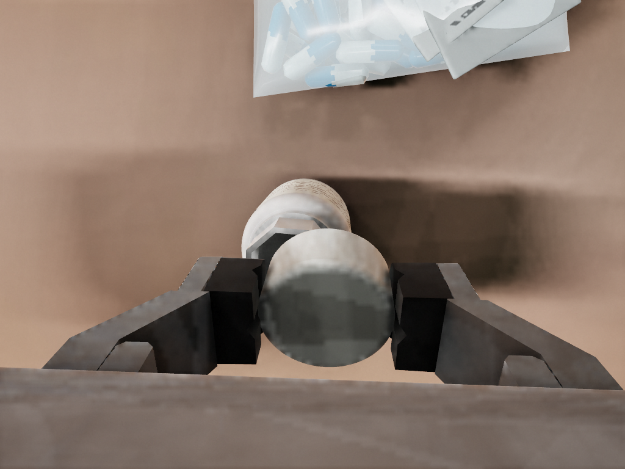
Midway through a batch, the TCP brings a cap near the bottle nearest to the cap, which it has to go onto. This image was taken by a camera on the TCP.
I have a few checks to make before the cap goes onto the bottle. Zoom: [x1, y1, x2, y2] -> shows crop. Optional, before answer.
[230, 120, 480, 370]
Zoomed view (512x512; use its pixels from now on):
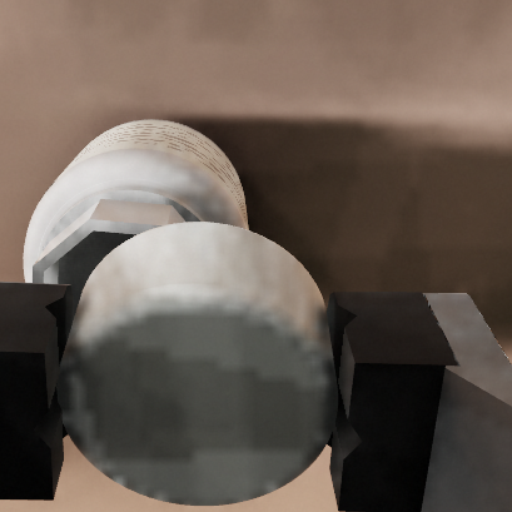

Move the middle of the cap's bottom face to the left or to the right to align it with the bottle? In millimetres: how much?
9.8 mm left

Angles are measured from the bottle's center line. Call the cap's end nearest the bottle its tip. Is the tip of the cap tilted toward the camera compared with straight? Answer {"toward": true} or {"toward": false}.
{"toward": true}

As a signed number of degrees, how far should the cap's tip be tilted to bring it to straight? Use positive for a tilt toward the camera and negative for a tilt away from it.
-14°
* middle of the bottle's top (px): (122, 310)
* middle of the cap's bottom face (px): (201, 329)
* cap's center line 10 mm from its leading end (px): (197, 384)
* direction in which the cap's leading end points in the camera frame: [0.08, -0.50, 0.86]
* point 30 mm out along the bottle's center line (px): (84, 430)
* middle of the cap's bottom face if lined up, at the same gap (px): (118, 323)
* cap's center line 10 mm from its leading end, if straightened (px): (199, 364)
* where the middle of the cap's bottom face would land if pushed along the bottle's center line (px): (202, 316)
